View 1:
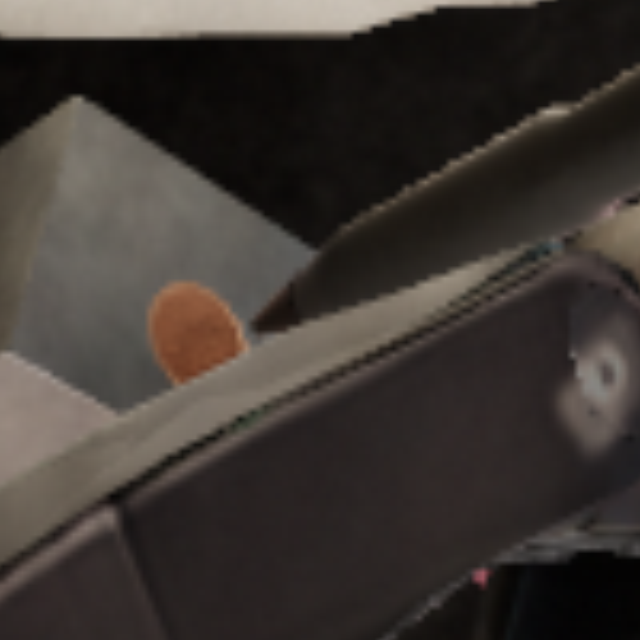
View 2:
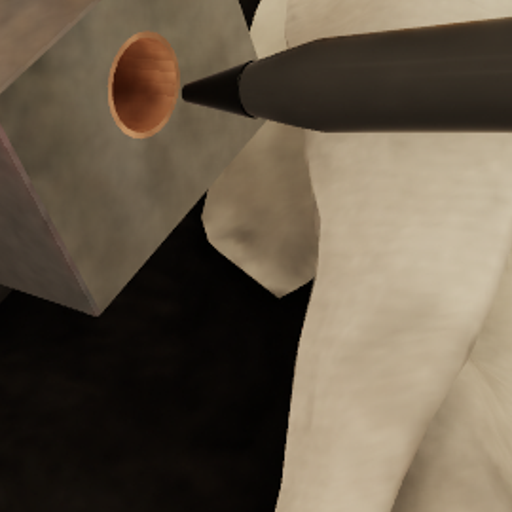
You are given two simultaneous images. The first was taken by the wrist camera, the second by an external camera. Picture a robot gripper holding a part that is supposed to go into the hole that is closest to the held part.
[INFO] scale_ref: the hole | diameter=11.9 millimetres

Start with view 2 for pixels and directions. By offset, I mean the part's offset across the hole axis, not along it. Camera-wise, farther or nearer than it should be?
Nearer
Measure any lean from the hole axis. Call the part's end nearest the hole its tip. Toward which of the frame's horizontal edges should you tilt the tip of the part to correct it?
Toward the top edge
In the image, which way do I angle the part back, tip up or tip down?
Tip up
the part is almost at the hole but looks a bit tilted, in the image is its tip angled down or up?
its tip is angled down.
